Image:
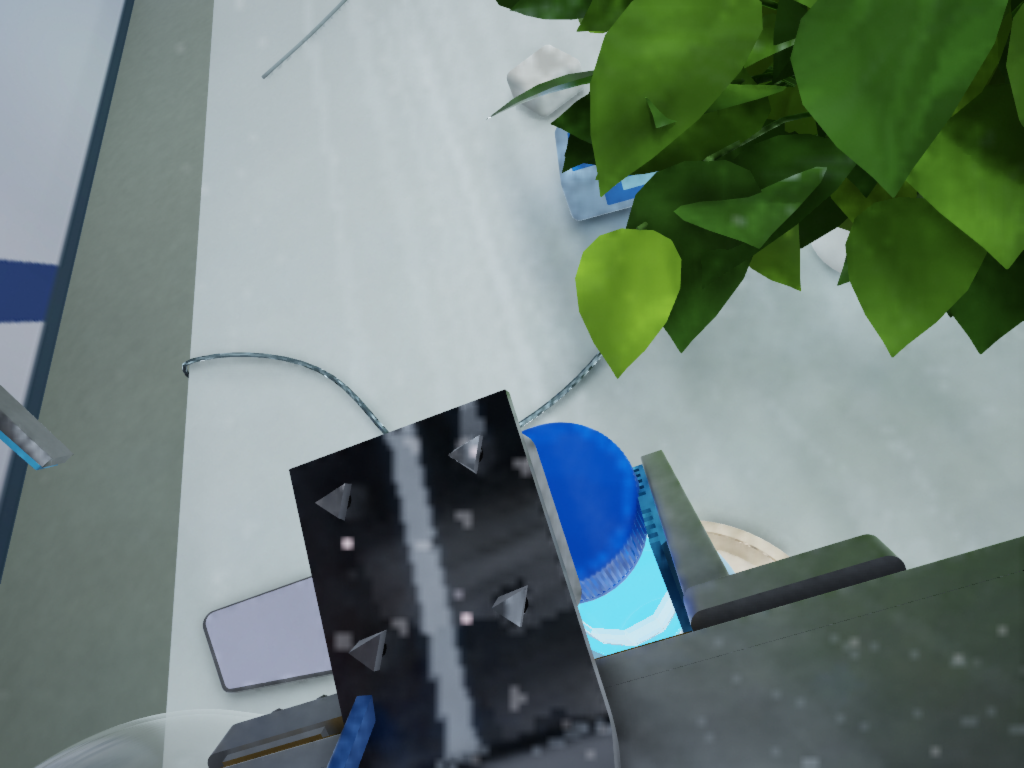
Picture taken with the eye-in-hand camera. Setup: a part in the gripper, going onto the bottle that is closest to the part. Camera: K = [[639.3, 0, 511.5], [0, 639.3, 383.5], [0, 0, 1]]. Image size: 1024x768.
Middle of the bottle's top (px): [610, 568]
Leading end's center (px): [569, 525]
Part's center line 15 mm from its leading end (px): [555, 505]
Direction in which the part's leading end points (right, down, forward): [0.30, 0.50, 0.81]
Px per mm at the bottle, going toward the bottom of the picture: 3.6
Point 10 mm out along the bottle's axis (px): [603, 558]
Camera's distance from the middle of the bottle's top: 18.8 cm
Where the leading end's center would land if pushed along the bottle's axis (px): [587, 548]
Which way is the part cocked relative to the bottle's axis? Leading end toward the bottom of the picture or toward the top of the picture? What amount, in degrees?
0 deg
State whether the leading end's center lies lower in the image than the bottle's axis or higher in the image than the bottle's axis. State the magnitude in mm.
Higher, 6 mm
